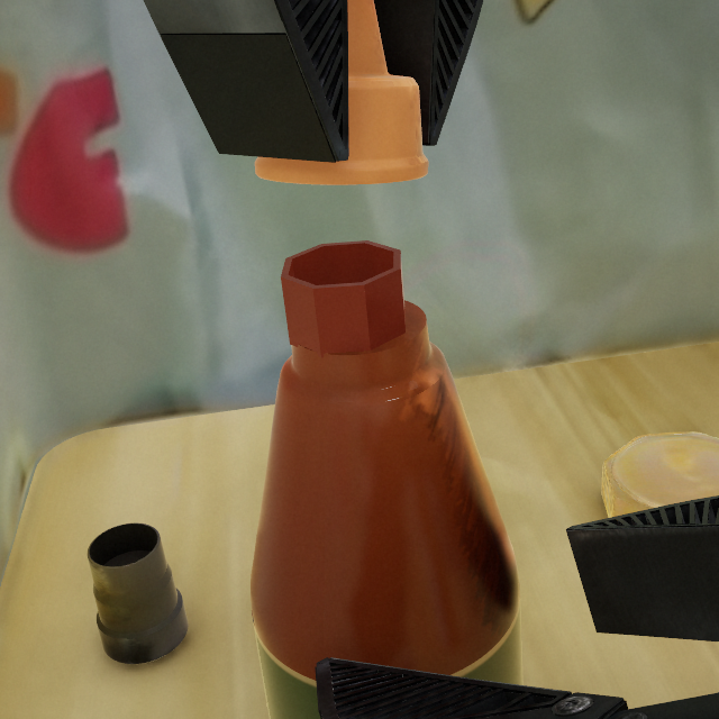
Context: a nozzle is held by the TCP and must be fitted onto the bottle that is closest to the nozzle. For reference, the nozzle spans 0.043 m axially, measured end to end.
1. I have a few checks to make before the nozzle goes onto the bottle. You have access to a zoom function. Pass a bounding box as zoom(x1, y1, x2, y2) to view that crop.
zoom(160, 70, 440, 350)
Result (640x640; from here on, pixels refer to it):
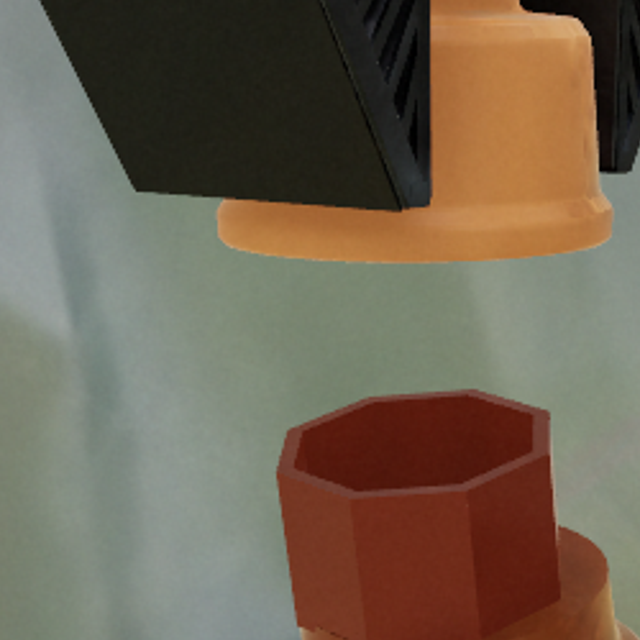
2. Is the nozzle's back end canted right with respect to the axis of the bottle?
Yes
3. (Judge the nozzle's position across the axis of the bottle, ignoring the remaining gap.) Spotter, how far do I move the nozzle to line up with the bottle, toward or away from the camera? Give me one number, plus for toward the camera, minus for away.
-1.5 mm
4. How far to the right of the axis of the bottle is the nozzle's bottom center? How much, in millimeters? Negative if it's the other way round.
1.8
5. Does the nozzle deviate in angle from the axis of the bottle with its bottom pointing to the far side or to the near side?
Near side
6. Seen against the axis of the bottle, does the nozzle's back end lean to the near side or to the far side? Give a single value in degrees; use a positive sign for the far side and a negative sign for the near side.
10
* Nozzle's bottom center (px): (415,239)
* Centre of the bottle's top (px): (414,441)
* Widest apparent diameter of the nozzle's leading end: 393 px
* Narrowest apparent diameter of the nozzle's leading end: 46 px
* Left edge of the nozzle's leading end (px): (218,240)
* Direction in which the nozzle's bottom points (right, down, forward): [0.00, 0.96, 0.29]
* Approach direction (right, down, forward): [0.09, 0.88, 0.46]
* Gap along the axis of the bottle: 18.3 mm
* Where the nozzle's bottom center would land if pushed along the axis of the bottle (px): (436,445)
